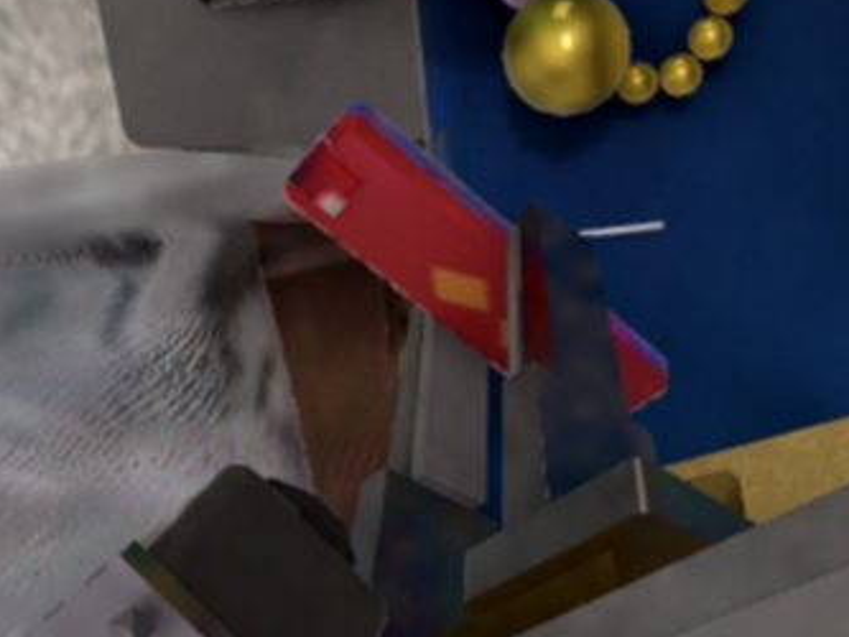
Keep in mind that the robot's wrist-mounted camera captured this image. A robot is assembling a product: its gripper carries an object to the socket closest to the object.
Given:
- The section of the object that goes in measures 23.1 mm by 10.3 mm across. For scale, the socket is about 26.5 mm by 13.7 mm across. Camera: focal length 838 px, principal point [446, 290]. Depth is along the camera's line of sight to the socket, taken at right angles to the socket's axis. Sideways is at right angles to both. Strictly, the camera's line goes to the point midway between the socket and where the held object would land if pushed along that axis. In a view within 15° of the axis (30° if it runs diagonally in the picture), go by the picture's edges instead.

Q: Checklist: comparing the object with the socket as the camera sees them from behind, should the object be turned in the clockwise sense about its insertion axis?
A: Yes
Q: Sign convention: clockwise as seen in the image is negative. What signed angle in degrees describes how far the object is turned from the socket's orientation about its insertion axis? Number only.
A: 3
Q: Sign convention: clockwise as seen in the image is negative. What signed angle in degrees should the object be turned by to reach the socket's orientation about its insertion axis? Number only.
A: -3
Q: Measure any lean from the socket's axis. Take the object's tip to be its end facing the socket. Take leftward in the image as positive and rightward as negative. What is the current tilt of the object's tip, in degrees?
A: -8°
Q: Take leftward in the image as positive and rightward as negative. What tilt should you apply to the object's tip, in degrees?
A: 8°
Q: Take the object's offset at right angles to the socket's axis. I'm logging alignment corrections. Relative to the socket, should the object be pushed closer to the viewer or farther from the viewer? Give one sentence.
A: It should be pushed closer to the viewer.
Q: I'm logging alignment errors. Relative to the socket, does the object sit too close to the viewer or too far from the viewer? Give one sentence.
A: It sits too far from the viewer.
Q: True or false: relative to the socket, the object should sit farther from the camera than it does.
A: False
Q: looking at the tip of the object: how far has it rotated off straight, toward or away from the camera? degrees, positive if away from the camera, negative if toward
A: -18°
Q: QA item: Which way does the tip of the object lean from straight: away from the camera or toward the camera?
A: The tip leans 18° toward the camera.
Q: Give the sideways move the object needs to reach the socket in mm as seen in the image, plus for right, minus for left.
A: -6.7 mm
